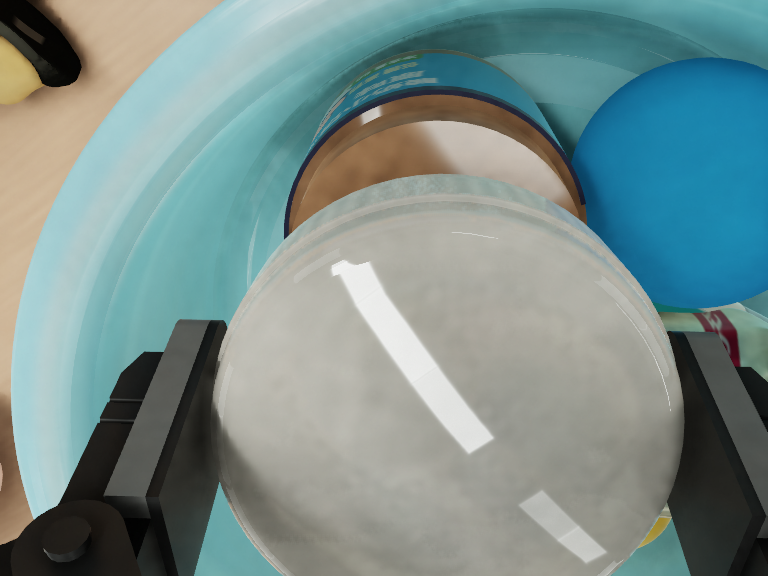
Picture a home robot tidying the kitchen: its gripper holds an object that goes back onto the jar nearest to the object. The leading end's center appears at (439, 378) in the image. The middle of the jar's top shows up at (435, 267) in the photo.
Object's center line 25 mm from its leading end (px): (445, 458)
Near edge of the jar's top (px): (429, 119)
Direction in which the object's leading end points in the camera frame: [0.03, -0.33, 0.94]
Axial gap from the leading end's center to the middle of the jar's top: 37.1 mm
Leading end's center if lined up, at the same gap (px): (439, 360)
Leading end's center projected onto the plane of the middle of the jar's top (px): (435, 282)

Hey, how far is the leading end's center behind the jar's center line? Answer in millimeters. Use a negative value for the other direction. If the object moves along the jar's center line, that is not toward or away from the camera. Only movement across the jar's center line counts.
+3.6

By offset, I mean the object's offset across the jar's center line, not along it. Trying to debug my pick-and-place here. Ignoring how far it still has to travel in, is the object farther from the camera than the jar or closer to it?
Farther

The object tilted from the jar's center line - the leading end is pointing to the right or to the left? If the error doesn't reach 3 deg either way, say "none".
none

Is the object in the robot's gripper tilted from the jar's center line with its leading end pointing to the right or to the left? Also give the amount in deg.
Left, 0.9 deg

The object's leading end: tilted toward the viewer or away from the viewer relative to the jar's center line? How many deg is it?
Away, 7.2 deg

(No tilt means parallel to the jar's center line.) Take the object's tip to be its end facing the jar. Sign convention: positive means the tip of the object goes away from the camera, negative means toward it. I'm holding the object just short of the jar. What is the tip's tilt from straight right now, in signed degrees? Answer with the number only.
7.2
